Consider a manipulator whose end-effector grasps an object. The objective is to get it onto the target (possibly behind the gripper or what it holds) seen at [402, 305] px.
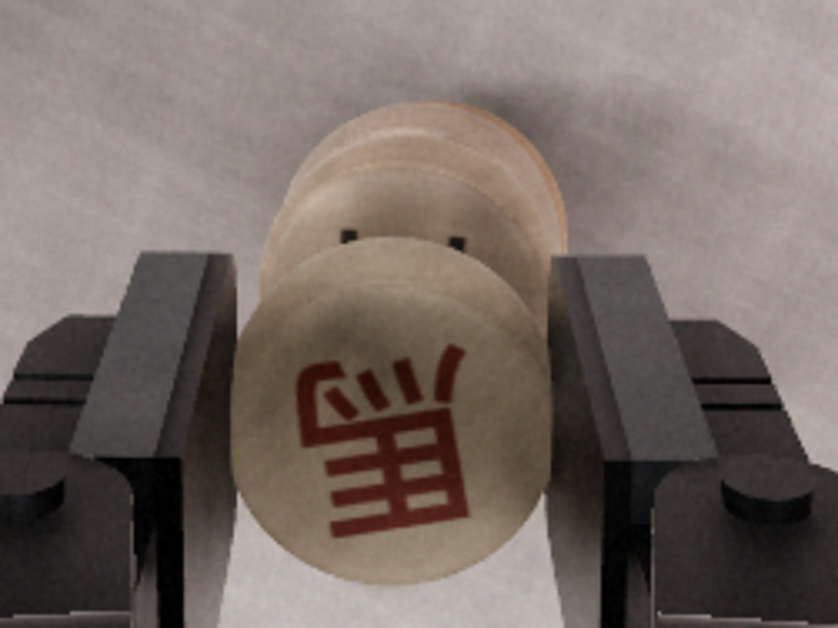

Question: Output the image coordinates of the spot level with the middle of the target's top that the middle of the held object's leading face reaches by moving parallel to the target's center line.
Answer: (405, 332)

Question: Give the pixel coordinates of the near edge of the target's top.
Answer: (443, 168)

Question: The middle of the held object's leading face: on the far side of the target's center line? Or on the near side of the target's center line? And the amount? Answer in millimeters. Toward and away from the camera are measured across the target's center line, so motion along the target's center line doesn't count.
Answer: Far side, 2.2 mm

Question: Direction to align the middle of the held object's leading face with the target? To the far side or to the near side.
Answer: Near side

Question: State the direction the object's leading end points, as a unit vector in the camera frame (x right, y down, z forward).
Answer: [0.00, -0.24, 0.97]

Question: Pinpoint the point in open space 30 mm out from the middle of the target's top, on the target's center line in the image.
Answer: (358, 447)

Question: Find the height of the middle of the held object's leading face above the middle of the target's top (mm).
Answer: 11.0 mm

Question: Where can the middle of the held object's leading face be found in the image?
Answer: (391, 380)

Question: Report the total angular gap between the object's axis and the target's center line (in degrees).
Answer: 7°
